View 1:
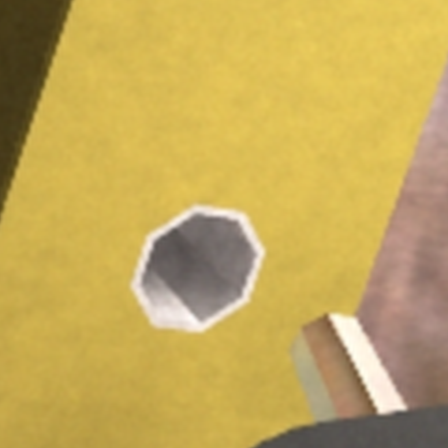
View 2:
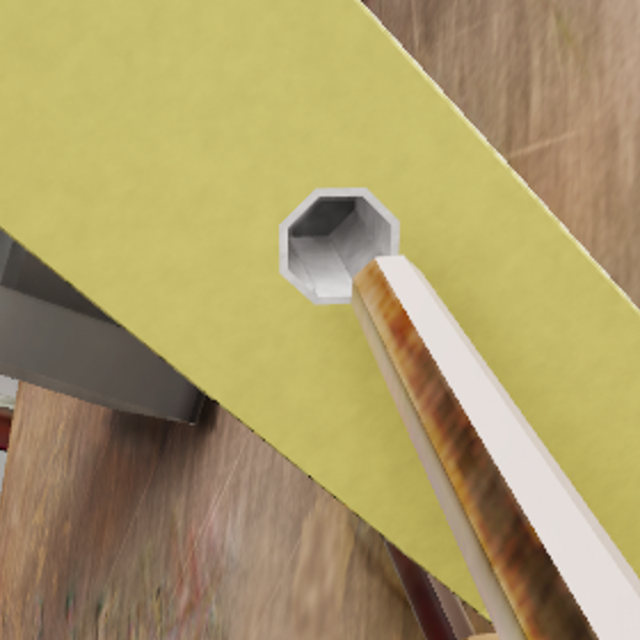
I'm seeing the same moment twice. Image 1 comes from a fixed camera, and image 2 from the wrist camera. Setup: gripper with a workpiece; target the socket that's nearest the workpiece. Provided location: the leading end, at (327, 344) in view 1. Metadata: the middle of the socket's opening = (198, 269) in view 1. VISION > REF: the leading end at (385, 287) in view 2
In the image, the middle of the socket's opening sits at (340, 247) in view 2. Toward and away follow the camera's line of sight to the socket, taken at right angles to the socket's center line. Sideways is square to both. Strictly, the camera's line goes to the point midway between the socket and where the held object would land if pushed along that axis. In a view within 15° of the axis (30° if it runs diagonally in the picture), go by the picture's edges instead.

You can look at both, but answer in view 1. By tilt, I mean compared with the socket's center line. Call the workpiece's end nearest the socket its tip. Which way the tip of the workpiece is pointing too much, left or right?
It points too much to the right.
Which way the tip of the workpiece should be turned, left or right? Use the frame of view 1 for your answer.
It should be turned to the left.
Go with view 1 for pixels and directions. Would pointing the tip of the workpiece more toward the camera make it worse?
Yes
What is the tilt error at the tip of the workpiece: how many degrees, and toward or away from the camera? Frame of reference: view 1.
4° toward the camera
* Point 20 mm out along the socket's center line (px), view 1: (305, 385)
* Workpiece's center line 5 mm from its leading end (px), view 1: (346, 386)
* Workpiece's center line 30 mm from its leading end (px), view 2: (532, 544)
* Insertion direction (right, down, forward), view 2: [-0.31, -0.55, 0.78]
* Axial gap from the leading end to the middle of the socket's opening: 0.0172 m
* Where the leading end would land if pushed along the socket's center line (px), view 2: (340, 210)
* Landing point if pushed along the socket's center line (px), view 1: (234, 245)
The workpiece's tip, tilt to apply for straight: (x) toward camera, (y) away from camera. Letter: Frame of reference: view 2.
y
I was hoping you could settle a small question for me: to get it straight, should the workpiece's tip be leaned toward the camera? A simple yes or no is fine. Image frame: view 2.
No
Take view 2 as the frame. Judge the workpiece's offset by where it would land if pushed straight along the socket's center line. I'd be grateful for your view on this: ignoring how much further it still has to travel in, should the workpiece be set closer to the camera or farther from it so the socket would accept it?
farther
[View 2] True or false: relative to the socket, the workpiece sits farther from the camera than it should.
False
